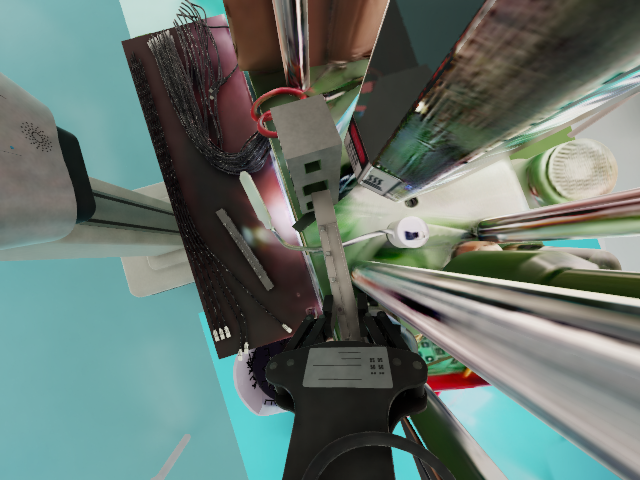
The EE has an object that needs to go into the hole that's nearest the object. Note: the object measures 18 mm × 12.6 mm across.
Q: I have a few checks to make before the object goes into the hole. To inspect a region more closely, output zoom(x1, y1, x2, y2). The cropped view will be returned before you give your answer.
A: zoom(260, 150, 390, 280)
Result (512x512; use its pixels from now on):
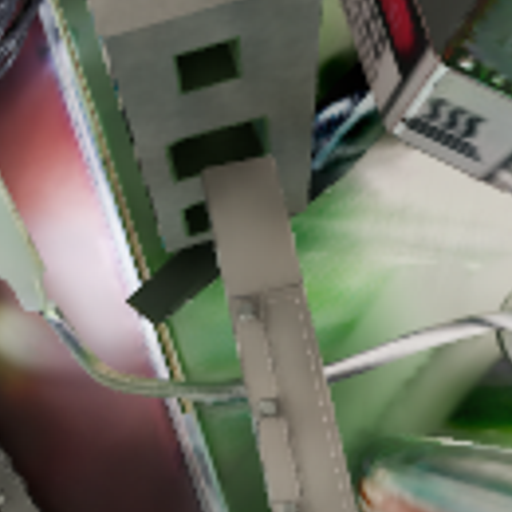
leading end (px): x=237, y=170
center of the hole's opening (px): x=219, y=149
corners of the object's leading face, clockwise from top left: x=199, y=167, x=274, y=152, x=272, y=173, x=202, y=187
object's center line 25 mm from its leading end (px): x=258, y=266
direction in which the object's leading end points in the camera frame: [-0.20, -0.96, 0.21]
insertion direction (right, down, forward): [-0.30, -0.91, 0.29]
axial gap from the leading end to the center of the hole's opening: 7.1 mm
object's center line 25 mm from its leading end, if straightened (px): x=268, y=261
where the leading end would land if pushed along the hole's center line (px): x=228, y=146
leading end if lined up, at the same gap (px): x=227, y=173
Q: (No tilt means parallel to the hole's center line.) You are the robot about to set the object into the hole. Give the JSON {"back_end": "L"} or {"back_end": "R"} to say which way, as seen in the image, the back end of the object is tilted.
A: {"back_end": "L"}
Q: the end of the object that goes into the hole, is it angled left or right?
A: right
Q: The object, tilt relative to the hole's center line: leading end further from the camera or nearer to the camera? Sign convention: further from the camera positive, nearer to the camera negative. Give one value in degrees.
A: -4
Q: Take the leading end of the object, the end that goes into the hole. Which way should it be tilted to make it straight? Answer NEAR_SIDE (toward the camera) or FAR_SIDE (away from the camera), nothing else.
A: FAR_SIDE
